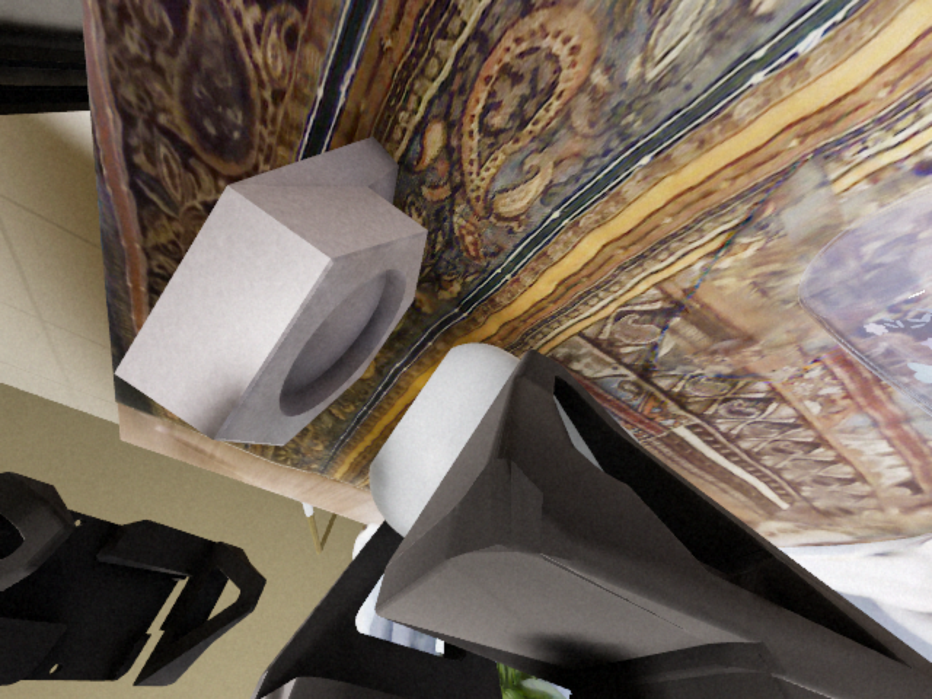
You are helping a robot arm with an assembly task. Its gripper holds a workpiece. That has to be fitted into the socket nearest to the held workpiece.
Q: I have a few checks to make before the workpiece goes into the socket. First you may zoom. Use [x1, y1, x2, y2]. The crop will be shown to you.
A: [160, 160, 590, 590]
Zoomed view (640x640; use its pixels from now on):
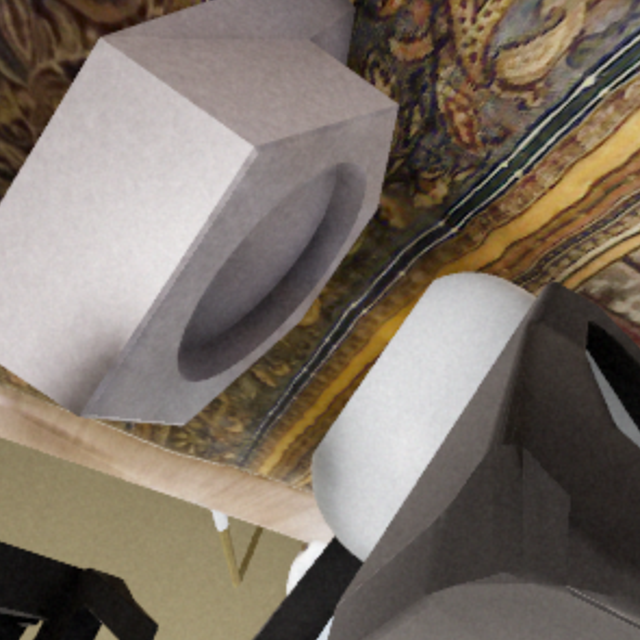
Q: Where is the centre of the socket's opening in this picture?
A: (288, 272)
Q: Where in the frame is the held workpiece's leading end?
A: (376, 362)
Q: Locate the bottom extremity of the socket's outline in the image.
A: (198, 381)
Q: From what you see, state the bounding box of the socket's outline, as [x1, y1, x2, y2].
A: [177, 162, 366, 381]
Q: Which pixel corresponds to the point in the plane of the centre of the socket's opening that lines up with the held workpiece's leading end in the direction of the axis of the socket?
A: (265, 284)
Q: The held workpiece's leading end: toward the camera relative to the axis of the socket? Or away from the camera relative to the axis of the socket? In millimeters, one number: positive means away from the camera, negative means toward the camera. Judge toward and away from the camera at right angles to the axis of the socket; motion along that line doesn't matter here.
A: -7.9
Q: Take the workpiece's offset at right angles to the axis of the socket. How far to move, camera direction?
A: 7.9 mm away from the camera.
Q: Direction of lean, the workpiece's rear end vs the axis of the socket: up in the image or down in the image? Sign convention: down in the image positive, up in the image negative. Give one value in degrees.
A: -1
